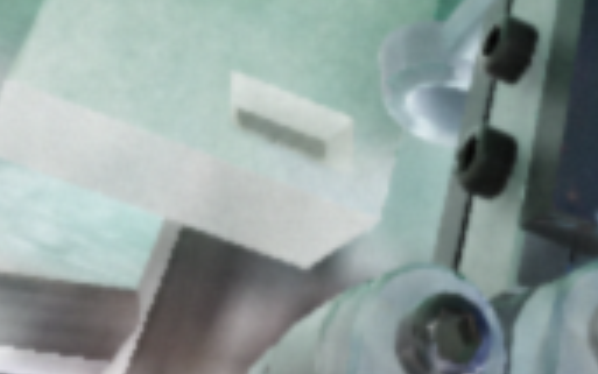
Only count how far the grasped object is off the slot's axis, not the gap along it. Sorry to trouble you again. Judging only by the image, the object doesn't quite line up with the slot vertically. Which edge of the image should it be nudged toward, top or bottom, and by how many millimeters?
Top, 1.5 mm
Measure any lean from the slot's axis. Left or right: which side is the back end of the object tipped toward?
Right
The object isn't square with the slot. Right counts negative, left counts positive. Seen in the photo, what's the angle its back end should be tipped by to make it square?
4°
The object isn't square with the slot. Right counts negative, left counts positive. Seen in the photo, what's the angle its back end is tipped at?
-4°
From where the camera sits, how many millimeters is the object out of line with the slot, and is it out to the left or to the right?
14.8 mm, to the right
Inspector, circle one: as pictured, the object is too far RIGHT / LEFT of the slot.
Right
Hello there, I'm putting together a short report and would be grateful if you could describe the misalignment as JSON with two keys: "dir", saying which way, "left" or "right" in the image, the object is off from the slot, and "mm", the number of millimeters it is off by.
{"dir": "right", "mm": 14.8}
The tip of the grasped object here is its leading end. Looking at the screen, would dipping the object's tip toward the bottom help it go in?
No
